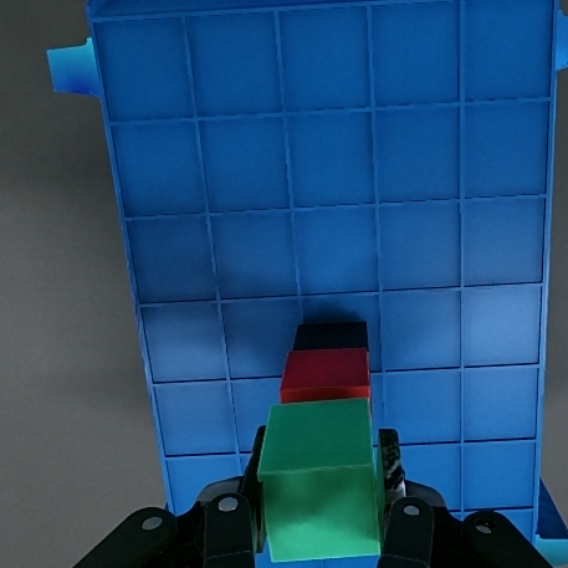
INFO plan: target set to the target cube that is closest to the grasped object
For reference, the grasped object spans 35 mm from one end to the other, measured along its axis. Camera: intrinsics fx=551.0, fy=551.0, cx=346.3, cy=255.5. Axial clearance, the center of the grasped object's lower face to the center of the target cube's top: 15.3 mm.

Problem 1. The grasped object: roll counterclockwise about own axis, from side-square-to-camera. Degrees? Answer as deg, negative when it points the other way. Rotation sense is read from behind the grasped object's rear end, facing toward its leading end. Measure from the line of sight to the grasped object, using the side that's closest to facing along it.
7
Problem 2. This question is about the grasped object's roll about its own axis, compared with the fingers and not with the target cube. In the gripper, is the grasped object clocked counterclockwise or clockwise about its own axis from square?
Counterclockwise
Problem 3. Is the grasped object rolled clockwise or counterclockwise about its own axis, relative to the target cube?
Counterclockwise
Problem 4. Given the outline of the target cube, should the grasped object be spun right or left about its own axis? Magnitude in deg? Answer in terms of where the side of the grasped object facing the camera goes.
Right, 2°
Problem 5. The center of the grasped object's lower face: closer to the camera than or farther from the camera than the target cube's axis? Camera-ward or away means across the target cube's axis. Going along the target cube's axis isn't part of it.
Closer
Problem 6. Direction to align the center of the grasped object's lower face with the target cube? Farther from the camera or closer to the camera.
Farther
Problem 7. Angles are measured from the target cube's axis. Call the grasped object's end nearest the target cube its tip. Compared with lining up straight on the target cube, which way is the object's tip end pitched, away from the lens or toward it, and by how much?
Toward the lens, 4°
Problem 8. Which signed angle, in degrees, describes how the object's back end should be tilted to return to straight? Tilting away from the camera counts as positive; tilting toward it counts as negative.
-4°
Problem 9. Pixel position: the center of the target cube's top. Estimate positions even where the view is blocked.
(327, 427)
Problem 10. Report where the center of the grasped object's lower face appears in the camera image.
(324, 441)
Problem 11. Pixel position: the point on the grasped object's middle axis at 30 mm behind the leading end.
(321, 503)
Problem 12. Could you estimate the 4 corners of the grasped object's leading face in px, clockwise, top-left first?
(270, 404), (368, 396), (374, 476), (282, 483)
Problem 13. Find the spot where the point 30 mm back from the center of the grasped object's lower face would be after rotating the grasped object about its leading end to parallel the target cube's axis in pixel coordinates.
(320, 497)
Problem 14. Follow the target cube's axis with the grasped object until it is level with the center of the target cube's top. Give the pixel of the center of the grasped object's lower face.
(325, 418)
